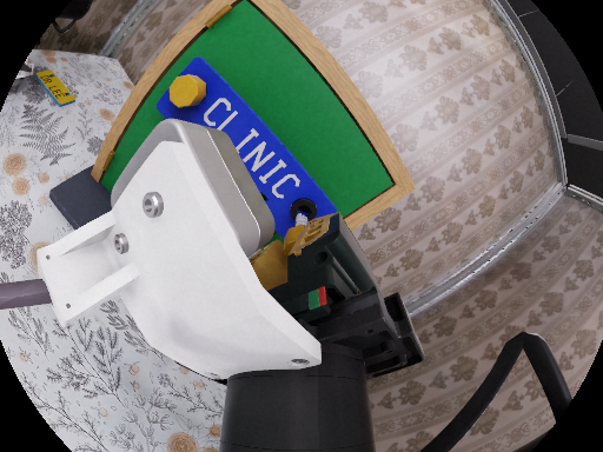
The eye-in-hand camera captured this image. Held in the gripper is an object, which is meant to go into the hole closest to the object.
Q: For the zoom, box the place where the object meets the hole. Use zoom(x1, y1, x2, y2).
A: zoom(250, 170, 370, 290)
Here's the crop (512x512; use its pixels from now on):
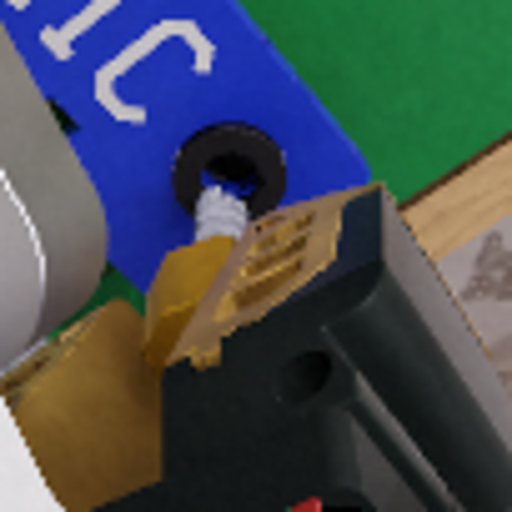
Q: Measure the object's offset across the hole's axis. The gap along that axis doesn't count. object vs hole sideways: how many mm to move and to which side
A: 2.0 mm, right
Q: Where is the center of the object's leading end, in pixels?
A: (220, 205)
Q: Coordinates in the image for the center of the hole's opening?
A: (230, 181)
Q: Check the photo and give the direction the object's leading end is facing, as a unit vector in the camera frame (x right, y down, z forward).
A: [-0.01, -0.57, 0.82]
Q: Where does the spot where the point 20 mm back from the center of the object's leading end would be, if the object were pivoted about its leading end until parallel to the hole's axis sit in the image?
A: (222, 260)
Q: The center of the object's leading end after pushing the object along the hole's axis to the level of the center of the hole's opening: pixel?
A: (220, 182)
